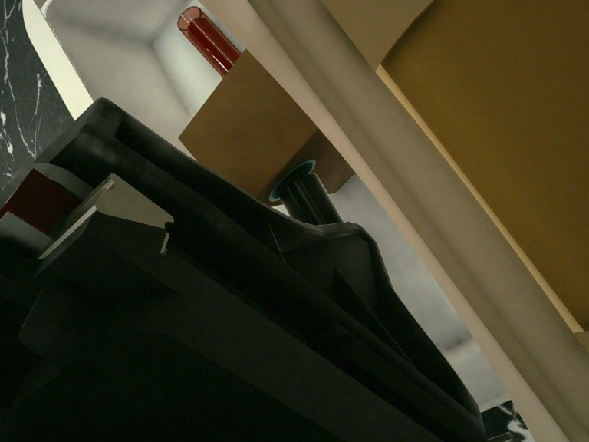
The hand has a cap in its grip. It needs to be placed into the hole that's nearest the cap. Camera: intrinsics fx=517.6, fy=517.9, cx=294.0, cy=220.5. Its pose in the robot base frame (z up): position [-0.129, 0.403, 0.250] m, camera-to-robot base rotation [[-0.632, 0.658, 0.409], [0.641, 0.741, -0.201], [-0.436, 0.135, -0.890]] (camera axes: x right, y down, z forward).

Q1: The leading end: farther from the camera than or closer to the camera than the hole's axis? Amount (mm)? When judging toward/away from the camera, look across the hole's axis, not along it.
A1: Closer, 3 mm
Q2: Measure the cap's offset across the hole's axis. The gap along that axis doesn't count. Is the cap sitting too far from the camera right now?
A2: No
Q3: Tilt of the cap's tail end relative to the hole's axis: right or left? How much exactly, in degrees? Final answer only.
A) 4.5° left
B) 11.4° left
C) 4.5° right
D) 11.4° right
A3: B
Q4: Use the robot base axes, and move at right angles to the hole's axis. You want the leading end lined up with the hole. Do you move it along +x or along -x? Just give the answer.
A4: +x
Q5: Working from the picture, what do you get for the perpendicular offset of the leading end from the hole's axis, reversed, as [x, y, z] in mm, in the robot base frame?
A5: [1.5, 0.0, -2.9]
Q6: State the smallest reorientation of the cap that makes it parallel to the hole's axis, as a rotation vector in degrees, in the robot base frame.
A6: [-5, 0, 10]
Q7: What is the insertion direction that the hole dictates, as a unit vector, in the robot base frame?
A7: [0.00, -1.00, 0.00]
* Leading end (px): (297, 184)
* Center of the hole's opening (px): (292, 180)
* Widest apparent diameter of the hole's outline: 53 px
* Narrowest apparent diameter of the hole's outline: 14 px
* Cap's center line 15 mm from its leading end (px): (317, 221)
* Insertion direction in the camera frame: [-0.64, -0.74, 0.20]
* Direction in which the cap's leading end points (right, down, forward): [-0.48, -0.86, 0.20]
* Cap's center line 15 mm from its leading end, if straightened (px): (324, 216)
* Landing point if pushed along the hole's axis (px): (291, 178)
